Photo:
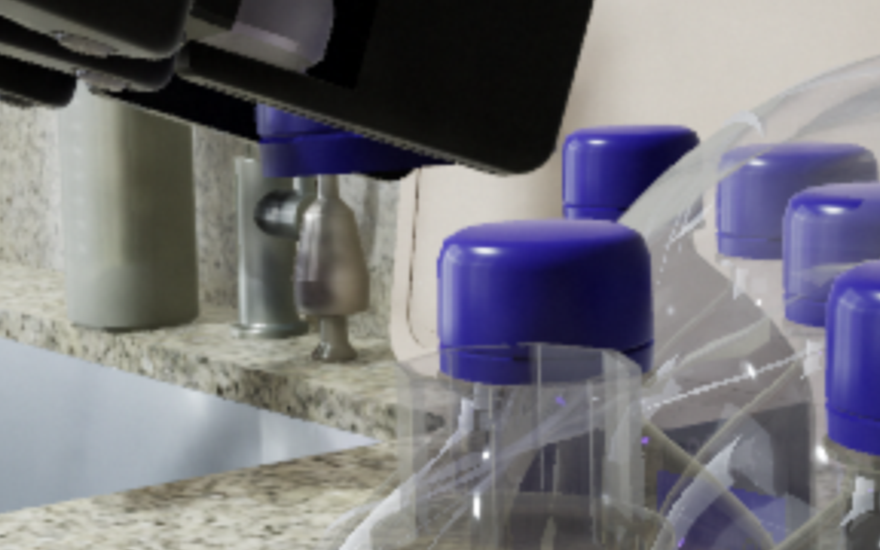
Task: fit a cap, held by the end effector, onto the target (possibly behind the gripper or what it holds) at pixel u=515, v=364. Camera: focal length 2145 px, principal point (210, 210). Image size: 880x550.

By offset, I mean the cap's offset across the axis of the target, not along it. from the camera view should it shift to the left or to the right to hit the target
to the right

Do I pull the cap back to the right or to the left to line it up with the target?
right

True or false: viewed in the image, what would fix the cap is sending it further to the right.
True

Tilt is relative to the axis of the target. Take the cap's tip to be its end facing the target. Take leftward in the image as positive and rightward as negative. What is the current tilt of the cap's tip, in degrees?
-3°

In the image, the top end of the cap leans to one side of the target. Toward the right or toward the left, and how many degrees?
Toward the left, 3°

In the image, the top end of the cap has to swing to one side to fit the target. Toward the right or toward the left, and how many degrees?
Toward the right, 3°

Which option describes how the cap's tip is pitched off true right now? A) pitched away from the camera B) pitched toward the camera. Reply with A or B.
B

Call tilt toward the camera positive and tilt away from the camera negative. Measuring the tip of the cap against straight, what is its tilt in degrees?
+3°
